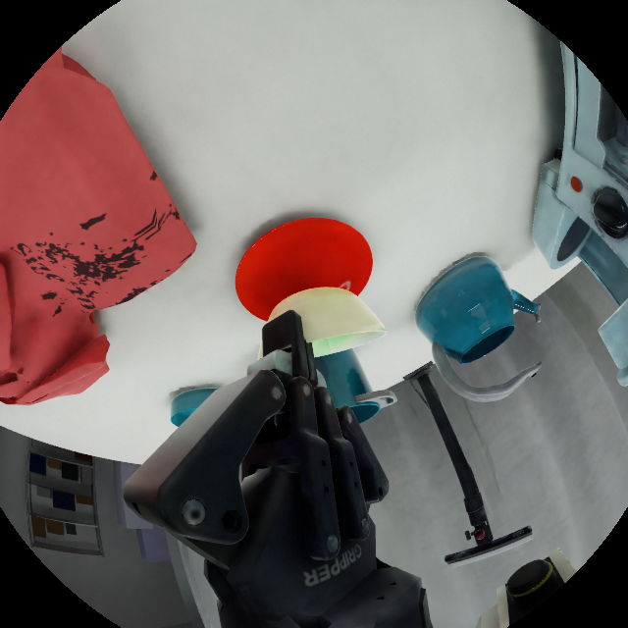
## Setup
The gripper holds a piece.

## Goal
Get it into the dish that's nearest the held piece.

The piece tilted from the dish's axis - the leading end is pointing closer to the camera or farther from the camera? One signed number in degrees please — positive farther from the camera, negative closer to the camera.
-22
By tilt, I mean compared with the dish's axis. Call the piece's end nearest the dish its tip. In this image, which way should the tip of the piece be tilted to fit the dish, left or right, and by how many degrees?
Left, 6 degrees
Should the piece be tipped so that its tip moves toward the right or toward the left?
Its tip should move toward the left.
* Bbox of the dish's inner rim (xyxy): [243, 228, 362, 319]
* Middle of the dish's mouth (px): (305, 280)
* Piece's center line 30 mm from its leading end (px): (320, 340)
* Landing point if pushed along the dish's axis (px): (305, 280)
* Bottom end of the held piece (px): (311, 296)
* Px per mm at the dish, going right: 1.4
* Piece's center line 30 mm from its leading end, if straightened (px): (323, 333)
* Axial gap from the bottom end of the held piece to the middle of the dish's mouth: 15.8 mm
